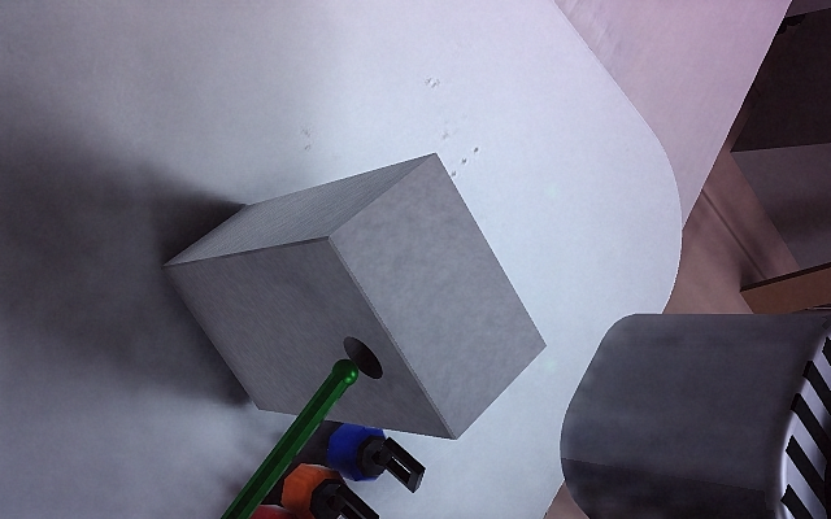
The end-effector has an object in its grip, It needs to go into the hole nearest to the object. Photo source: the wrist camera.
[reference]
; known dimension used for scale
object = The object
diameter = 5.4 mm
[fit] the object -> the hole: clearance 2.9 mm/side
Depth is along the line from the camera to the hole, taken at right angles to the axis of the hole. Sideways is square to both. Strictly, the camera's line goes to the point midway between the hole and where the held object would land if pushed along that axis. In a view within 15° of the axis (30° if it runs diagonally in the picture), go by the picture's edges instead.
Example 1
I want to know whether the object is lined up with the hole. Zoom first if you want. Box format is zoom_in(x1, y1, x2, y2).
zoom_in(220, 280, 450, 510)
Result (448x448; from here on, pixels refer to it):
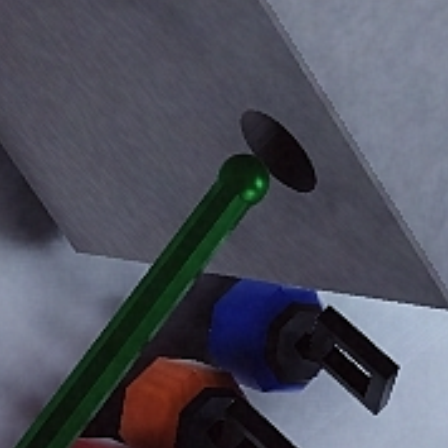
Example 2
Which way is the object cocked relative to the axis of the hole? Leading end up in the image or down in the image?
Up
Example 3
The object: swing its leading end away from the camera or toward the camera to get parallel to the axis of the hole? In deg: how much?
Away, 16 deg
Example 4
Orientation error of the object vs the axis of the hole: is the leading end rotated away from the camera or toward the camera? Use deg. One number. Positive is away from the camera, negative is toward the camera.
-16
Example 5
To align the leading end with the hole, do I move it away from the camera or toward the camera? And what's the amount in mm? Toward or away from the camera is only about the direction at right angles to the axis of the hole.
Away, 10 mm
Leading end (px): [259, 158]
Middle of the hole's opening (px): [277, 151]
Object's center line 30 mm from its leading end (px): [70, 410]
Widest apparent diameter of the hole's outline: 104 px
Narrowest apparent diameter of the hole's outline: 42 px
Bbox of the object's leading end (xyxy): [240, 144, 278, 173]
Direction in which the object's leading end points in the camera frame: [0.59, -0.77, 0.25]
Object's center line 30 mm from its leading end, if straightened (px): [33, 362]
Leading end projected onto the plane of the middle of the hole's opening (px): [301, 121]
